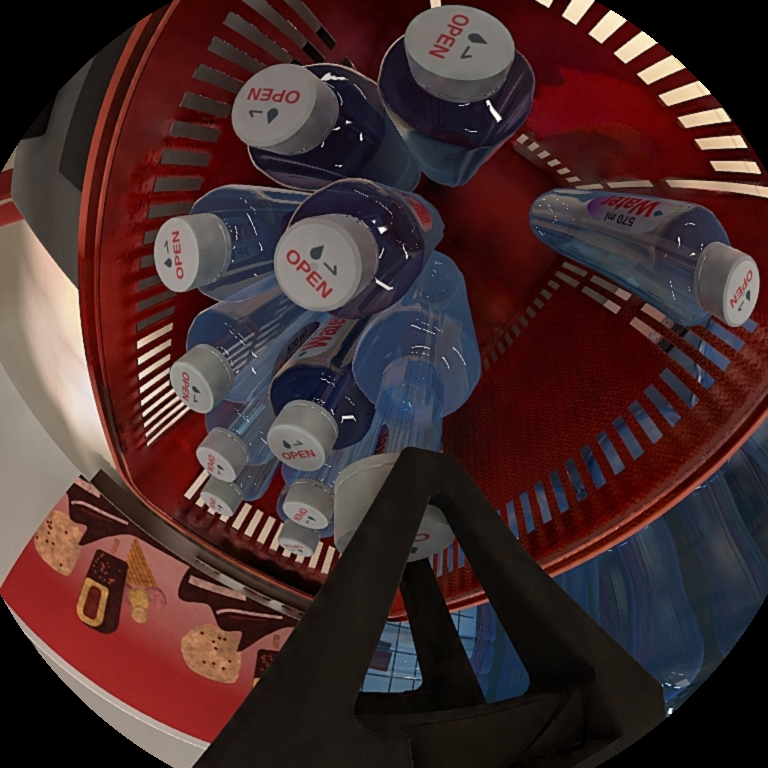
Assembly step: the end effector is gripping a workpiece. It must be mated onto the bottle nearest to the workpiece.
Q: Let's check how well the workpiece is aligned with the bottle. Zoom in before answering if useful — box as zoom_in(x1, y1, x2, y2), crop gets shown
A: zoom_in(270, 340, 480, 550)
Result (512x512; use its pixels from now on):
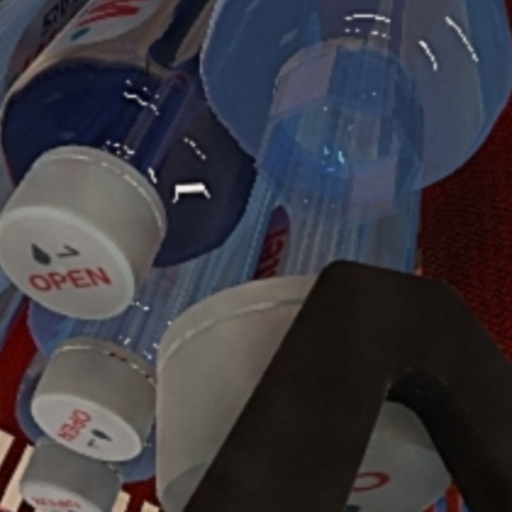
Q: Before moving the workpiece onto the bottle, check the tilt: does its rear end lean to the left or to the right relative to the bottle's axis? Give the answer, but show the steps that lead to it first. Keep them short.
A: Leading end at (293, 356)
10 mm back along its center line: (300, 429)
If it were straight, that would be at (277, 424)
The difference has a component of 23.1 px to the right
At about 9.01 px/mm, that's 23.1 / 9.01 = 2.6 mm
Its rear end leans asin(2.6 / 10) = 15° that way, so its leading end points to the left
Answer: right
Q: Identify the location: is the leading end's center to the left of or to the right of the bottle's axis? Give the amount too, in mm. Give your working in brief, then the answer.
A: Leading end at (293, 356), bottle at (336, 166)
Gap along the axis ≈ 37.4 mm
Pushed straight on, it lands at (332, 168)
Its miss has a component of 2.7 px to the left
Scale that way ≈ 6.36 px/mm
Offset = 2.7 / 6.36 = 0.4 mm
Answer: 0.4 mm left
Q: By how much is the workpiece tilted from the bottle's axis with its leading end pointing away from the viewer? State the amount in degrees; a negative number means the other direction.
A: -3
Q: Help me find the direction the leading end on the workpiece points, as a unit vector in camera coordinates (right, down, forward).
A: [-0.07, -0.61, 0.79]
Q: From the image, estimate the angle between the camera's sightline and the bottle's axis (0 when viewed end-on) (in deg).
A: 38
